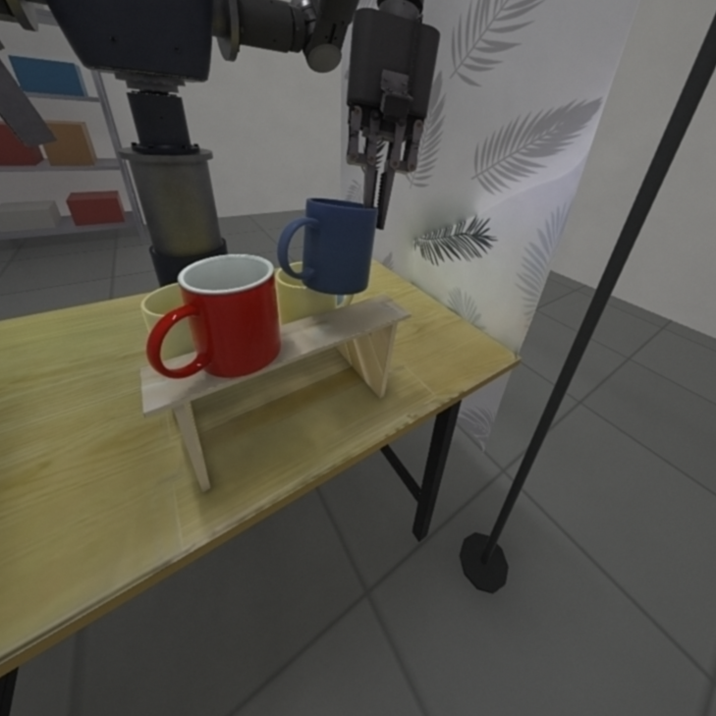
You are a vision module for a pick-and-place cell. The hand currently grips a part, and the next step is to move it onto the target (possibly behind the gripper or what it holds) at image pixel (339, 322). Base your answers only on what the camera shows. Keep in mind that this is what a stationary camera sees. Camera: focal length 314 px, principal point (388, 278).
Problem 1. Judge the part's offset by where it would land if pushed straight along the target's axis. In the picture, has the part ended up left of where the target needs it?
Yes
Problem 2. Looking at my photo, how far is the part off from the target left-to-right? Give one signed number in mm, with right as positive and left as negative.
-5 mm
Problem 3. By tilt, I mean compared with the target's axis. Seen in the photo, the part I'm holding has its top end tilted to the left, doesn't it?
No
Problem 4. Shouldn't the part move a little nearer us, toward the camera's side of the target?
Yes
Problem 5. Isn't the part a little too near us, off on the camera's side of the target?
No
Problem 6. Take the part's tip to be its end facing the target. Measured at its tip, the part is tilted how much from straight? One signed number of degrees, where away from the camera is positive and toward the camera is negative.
-9°
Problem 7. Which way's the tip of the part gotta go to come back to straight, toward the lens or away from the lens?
Away
